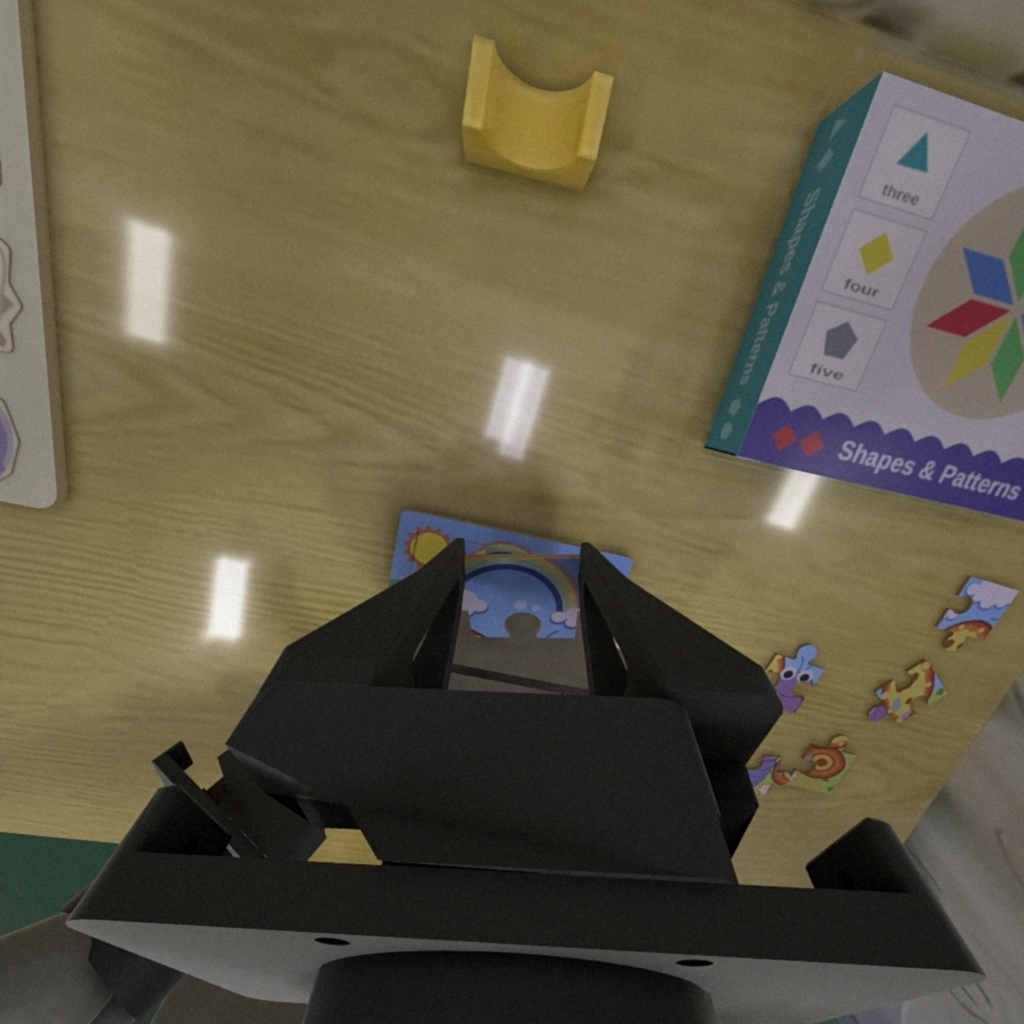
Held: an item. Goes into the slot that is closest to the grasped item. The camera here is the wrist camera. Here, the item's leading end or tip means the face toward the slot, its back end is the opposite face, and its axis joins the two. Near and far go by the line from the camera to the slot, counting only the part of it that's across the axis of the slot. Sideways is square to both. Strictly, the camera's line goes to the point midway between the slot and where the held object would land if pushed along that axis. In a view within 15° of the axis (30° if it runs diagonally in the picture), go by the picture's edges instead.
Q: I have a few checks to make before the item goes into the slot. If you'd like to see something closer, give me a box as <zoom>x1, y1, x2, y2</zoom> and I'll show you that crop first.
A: <zoom>340, 490, 640, 790</zoom>
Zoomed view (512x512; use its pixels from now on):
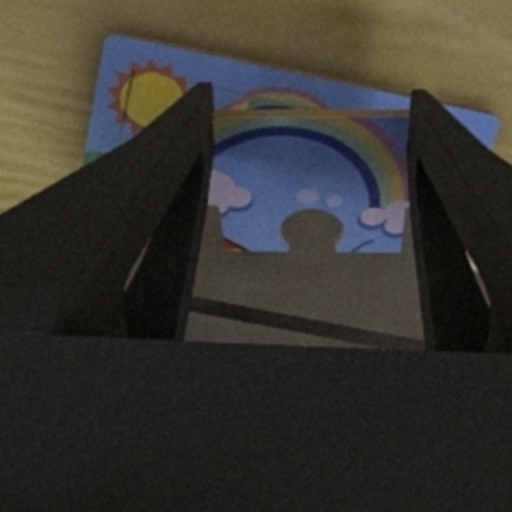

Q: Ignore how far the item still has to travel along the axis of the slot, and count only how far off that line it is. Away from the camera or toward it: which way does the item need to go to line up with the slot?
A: toward

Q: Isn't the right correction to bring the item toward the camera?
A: Yes

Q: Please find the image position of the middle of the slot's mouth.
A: (304,325)

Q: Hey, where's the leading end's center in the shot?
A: (312,248)

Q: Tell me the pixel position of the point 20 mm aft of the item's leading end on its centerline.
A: (311,189)

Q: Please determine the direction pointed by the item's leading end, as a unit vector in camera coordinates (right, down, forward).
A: [0.03, 0.84, 0.55]

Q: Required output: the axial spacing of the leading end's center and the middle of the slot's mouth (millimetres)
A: 26.0

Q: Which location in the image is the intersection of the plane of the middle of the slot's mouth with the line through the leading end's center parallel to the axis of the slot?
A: (285,311)
